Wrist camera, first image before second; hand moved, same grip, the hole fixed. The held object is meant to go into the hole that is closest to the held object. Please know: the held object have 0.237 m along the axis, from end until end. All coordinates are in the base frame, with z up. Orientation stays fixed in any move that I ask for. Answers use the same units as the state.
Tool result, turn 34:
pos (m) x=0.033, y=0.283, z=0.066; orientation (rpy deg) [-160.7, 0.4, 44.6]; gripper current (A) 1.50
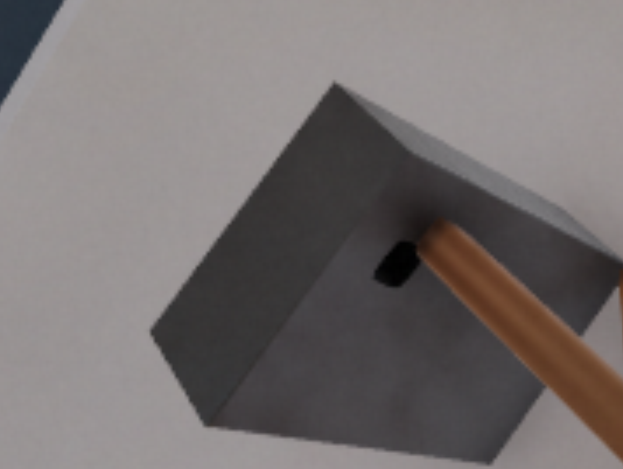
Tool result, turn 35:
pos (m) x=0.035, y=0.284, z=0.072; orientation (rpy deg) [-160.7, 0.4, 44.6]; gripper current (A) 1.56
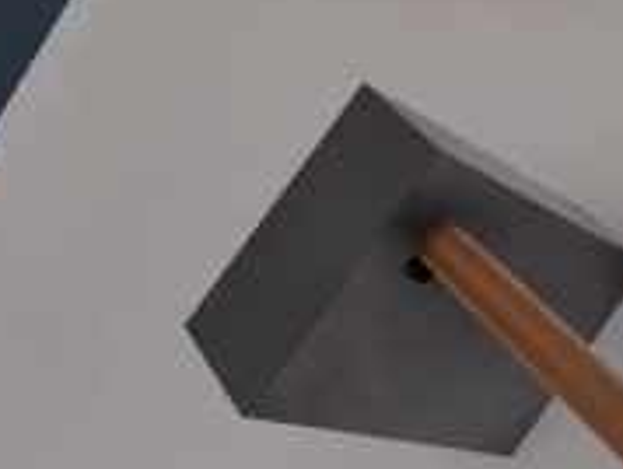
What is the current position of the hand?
x=0.035, y=0.284, z=0.072
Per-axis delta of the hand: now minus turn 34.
x=0.002, y=0.001, z=0.006
